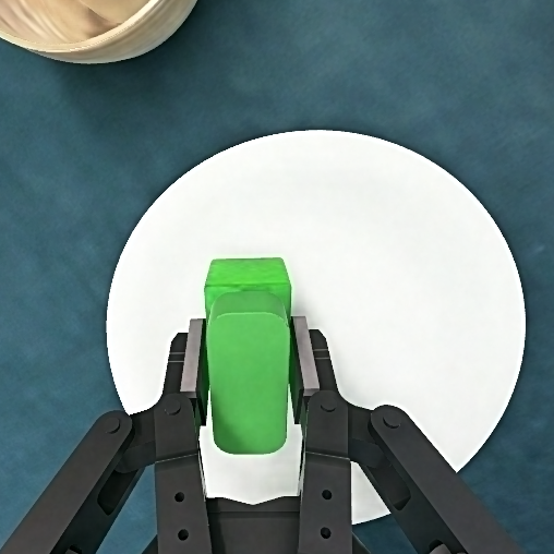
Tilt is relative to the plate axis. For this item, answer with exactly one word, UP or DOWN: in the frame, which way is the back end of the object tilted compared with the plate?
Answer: DOWN
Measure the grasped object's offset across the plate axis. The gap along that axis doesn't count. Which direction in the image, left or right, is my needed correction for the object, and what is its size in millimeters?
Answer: Right, 23.6 mm
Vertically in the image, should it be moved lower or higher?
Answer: Lower
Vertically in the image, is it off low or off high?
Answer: High
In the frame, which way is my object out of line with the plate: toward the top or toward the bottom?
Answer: top
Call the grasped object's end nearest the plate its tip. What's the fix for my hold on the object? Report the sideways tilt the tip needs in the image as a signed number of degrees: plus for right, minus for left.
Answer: 9°
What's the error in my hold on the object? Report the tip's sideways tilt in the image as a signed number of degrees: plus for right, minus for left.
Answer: -9°
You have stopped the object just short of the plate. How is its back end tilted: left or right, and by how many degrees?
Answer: Right, 9°
